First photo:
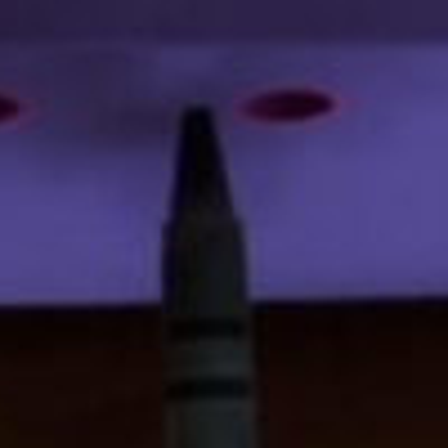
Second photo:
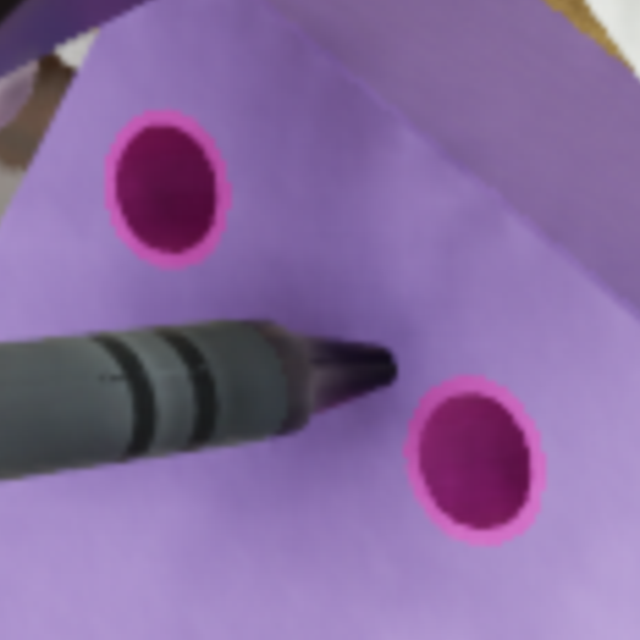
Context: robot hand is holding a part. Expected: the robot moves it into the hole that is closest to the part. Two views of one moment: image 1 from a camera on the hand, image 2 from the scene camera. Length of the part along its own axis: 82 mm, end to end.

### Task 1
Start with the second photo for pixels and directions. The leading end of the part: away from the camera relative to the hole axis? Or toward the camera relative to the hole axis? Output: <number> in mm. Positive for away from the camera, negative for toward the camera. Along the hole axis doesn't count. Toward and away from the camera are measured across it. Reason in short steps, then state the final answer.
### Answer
The second photo: leading end at (385, 365), hole at (474, 462)
The first photo: leading end at (197, 105), hole at (287, 106)
Let g be the gap along the axis, d the offset away from the second photo's camera, and s the offset downward in the second photo
s ≈ -7.0 mm
In the second photo it looks 4.8 mm out along the axis: 0.58 g + 0.81 d + 0.02 s = 4.8
In the first photo it looks -0.8 mm out along the axis: 0.94 g + 0.19 d + 0.3 s = -0.8
Solving: g = 0.2 mm, d = 6.0 mm
Answer: +6.0
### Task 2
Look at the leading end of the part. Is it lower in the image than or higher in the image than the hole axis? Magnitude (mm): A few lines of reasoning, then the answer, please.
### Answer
Leading end at (385, 365), hole at (474, 462)
Gap along the axis ≈ 0.2 mm
Pushed straight in, it lands at (387, 365)
Its miss has a component of 109.0 px up in the image
Scale that way ≈ 15.57 px/mm
Offset = 109.0 / 15.57 = 7.0 mm
Answer: higher, 7.0 mm
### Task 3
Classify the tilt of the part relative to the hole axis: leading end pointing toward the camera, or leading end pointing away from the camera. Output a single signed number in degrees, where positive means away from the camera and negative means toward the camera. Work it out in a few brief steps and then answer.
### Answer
If it were straight, the part would be seen about 37° from end-on
It's seen about 38° from end-on
Its back end leans 38 - 37 = 1° away from the camera, so its leading end points toward the camera
Answer: -1
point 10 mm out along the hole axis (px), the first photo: (294, 204)
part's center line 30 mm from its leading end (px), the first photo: (210, 411)
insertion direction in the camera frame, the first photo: [-0.06, -0.95, 0.29]
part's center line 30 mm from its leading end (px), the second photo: (74, 409)
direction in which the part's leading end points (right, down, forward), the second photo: [0.55, 0.00, 0.83]
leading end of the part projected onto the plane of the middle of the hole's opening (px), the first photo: (196, 103)
